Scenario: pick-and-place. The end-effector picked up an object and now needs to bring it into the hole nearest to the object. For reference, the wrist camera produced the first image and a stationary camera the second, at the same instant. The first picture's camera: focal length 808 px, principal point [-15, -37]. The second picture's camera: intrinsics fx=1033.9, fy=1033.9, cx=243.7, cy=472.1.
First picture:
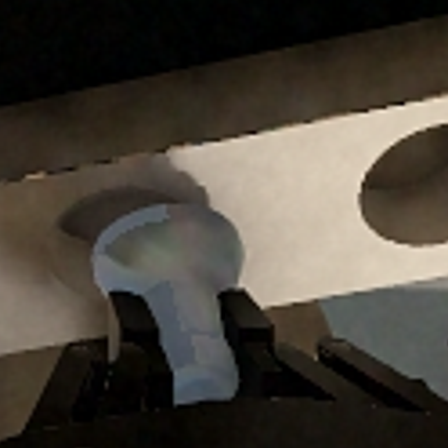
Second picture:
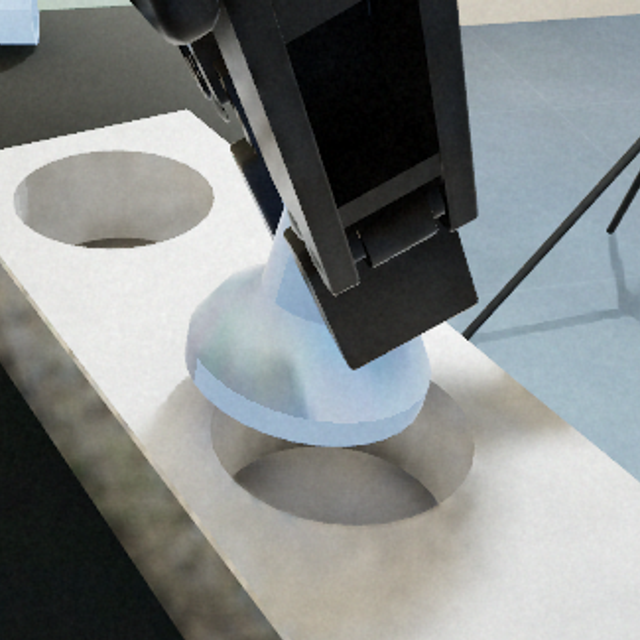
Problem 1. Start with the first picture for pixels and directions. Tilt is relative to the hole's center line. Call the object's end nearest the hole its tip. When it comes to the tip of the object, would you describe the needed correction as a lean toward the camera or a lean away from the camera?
Away
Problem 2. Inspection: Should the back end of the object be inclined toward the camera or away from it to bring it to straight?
The back end should be inclined 8° toward the camera.
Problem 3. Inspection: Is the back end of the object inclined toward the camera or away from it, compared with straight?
The back end is inclined 8° away from the camera.
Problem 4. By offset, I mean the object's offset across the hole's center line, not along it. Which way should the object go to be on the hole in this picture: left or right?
left
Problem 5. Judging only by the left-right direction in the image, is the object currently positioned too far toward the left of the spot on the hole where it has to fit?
No
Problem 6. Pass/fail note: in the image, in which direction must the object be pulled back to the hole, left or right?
Left
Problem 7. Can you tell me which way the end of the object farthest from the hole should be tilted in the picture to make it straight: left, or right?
Right
